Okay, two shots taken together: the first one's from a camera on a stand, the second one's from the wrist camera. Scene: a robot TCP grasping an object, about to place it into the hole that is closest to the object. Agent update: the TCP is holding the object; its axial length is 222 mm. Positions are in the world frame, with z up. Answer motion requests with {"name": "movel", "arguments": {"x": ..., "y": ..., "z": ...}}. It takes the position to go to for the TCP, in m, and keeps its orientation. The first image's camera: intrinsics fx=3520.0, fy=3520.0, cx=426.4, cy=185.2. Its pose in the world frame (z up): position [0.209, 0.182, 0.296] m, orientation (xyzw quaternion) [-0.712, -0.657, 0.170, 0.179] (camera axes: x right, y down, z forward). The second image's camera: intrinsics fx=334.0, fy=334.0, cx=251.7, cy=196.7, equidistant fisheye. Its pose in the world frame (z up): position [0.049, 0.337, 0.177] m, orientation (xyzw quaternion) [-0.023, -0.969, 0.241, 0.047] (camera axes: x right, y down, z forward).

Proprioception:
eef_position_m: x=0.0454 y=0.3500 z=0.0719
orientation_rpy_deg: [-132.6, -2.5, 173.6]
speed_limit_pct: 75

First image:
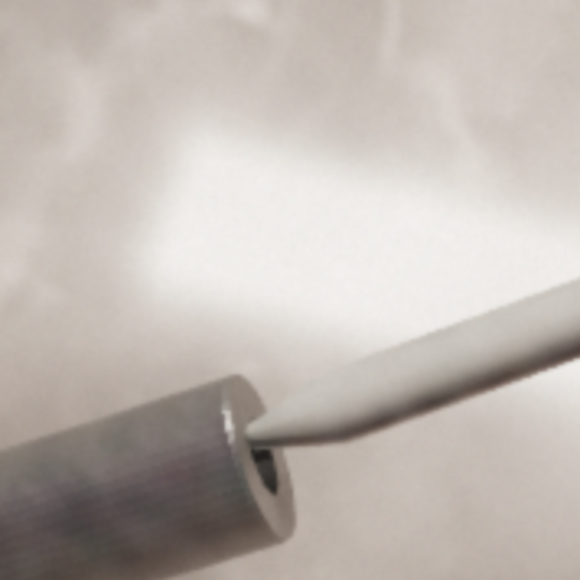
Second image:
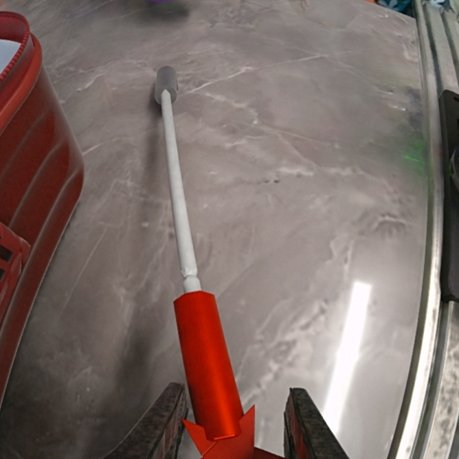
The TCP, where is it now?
x=0.0454 y=0.3500 z=0.0719

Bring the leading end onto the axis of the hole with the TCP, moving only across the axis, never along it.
{"name": "movel", "arguments": {"x": 0.0453, "y": 0.3513, "z": 0.0679}}

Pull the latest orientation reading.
[-132.6, -2.5, 173.6]
